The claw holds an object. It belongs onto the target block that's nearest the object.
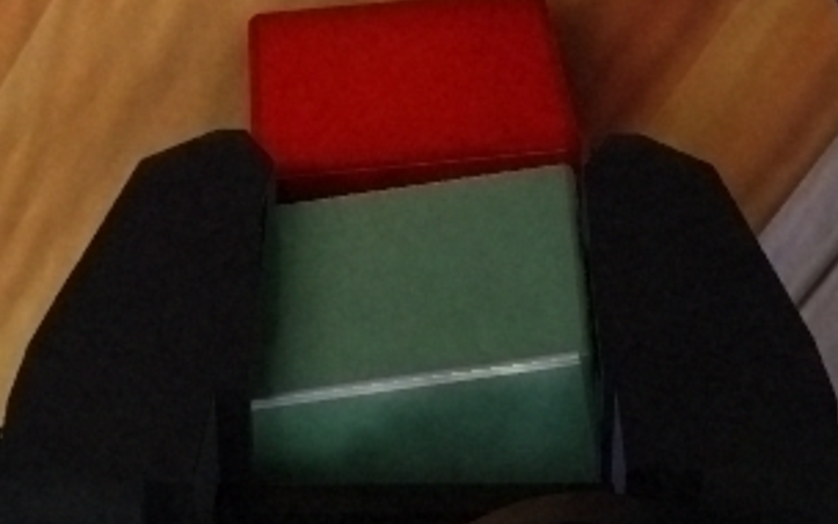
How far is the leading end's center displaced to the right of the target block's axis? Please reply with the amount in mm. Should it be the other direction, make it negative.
0
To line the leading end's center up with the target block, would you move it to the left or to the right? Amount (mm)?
0 mm
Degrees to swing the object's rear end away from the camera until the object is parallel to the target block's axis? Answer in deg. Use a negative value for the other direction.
3
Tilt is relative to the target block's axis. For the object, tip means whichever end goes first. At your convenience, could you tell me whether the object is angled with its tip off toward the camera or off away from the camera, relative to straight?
Away
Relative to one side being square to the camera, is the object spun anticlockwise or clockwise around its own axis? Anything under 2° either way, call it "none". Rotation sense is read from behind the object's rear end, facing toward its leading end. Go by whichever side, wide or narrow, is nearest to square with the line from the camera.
Anticlockwise
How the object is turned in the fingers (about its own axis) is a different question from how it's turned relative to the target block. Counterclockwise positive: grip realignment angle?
-9°
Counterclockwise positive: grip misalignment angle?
+9°
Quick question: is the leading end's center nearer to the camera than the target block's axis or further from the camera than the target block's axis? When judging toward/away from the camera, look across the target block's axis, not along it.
Nearer
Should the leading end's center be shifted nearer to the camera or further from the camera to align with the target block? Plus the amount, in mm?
4 mm further
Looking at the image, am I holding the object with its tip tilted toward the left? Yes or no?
No
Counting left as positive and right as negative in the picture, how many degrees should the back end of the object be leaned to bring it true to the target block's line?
-4°
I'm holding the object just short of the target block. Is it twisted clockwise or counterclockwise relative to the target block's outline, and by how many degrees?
Counterclockwise, 6 degrees.
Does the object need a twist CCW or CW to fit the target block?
It needs a 6° twist CW.
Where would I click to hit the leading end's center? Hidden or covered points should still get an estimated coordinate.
(431, 323)
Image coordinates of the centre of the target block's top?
(427, 289)
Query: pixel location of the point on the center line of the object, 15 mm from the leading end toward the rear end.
(431, 427)
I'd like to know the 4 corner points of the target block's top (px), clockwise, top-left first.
(250, 173), (583, 141), (591, 396), (280, 428)
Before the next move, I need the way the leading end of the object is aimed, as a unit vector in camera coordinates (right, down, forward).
[-0.02, -0.48, 0.88]
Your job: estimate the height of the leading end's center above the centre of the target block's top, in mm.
11
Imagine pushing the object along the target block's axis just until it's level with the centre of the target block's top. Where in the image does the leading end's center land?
(422, 253)
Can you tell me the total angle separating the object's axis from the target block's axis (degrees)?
5
